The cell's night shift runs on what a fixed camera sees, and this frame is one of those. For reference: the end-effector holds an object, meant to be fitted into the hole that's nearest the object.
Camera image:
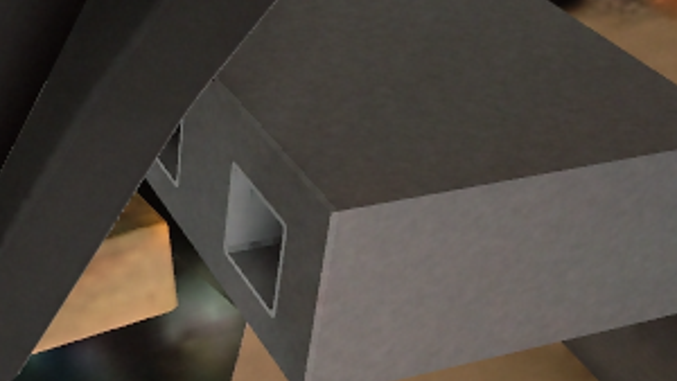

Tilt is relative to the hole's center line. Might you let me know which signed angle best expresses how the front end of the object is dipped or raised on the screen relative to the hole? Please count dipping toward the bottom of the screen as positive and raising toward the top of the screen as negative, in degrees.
-5.8°
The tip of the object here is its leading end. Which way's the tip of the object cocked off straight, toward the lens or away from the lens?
Toward
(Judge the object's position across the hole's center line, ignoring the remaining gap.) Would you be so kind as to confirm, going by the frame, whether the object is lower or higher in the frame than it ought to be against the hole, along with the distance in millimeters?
Higher, 1.3 mm
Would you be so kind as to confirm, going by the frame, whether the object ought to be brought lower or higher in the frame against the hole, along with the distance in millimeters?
Lower, 1.3 mm
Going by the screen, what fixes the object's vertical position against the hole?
Bring it lower
